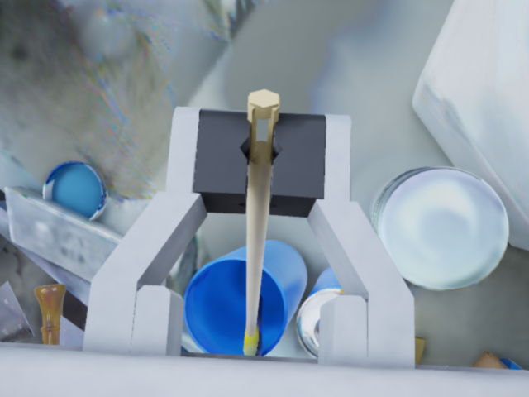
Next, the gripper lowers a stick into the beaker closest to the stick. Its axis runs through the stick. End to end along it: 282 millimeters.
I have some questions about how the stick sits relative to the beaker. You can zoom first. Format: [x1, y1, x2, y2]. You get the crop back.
[90, 137, 350, 397]
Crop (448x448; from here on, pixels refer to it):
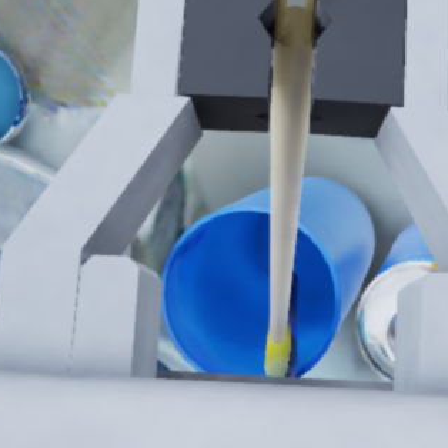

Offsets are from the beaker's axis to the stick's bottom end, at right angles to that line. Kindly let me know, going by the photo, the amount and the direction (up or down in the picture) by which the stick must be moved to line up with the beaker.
Up, 8.8 mm

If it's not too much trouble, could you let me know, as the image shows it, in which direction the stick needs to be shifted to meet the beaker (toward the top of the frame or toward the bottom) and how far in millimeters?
Toward the top of the frame, 8.8 mm

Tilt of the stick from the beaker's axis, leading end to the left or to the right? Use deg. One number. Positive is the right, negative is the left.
-11

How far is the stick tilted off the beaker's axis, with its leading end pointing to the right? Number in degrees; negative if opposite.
-11

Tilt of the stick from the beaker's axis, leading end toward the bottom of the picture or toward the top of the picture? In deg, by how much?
23 deg down

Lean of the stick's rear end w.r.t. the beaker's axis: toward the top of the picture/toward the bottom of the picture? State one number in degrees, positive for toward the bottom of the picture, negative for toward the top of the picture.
-23

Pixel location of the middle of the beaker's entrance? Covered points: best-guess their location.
(249, 298)

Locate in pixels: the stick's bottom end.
(277, 336)

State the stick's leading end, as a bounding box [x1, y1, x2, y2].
[269, 328, 285, 344]

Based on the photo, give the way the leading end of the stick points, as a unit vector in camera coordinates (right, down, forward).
[-0.03, 0.37, 0.93]

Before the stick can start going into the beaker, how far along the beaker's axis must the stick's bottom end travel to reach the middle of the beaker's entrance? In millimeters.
23.1 mm

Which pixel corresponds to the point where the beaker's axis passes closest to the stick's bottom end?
(235, 311)

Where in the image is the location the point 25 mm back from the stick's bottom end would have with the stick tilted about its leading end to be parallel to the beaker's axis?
(263, 354)

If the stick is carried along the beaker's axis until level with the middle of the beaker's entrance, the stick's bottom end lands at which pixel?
(288, 321)
